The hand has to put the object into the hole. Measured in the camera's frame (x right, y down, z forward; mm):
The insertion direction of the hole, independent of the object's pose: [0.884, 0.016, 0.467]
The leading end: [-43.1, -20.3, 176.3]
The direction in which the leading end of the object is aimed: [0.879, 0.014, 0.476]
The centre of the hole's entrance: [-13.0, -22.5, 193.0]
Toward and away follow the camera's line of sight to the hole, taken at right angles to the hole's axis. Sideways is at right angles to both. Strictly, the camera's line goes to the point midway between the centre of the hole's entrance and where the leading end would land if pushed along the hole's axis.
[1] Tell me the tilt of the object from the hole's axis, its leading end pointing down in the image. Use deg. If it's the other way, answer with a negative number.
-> 0
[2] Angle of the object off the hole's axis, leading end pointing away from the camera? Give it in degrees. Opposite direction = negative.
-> 1
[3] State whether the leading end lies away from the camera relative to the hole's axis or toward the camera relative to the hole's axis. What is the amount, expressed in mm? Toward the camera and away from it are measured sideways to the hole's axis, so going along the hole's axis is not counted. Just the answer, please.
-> toward, 1.0 mm
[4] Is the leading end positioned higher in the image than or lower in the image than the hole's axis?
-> lower
